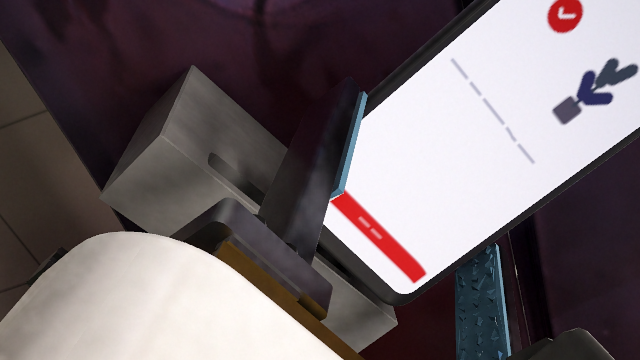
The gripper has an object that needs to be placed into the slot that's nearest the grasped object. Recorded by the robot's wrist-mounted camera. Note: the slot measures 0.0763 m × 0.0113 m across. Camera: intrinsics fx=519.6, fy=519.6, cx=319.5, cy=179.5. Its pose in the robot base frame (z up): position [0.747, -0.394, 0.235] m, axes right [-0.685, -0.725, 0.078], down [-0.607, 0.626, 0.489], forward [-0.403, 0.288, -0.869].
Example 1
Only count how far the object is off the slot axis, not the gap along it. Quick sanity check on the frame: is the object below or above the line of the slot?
Below
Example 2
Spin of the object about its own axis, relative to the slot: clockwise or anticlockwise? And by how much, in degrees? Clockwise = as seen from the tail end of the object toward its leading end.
4 degrees clockwise
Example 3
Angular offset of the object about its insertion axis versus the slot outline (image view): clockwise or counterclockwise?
clockwise
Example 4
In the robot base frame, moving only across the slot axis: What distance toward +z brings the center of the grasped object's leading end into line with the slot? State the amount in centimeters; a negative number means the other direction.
-1.0
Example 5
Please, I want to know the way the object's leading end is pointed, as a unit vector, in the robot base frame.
[0.02, 1.00, 0.03]
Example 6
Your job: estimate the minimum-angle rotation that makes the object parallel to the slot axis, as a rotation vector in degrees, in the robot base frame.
[-2, 0, 1]
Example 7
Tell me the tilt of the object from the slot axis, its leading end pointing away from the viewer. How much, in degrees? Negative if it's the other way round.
-2
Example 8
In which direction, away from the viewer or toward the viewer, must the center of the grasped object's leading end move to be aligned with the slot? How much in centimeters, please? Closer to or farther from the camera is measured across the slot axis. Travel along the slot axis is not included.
0.1 cm toward
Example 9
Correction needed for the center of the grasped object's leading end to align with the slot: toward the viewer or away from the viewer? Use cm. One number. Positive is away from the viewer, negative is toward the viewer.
-0.1
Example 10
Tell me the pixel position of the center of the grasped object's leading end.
(331, 252)
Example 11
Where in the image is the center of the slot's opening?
(284, 218)
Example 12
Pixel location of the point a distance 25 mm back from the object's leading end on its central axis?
(382, 212)
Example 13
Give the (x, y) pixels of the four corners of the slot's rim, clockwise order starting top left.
(210, 149), (348, 262), (351, 280), (206, 163)
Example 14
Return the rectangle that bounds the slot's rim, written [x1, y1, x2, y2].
[206, 149, 351, 280]
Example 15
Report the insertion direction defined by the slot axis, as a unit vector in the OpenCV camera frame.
[-0.72, 0.63, 0.29]
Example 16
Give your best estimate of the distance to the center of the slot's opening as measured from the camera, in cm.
20.1 cm
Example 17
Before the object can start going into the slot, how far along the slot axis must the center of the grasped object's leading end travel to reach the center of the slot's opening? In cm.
0.6 cm
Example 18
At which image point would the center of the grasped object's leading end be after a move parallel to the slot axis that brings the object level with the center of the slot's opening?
(320, 261)
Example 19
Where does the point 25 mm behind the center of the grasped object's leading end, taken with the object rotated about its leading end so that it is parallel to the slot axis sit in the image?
(381, 212)
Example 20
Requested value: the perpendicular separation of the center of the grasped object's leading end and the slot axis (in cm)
2.1
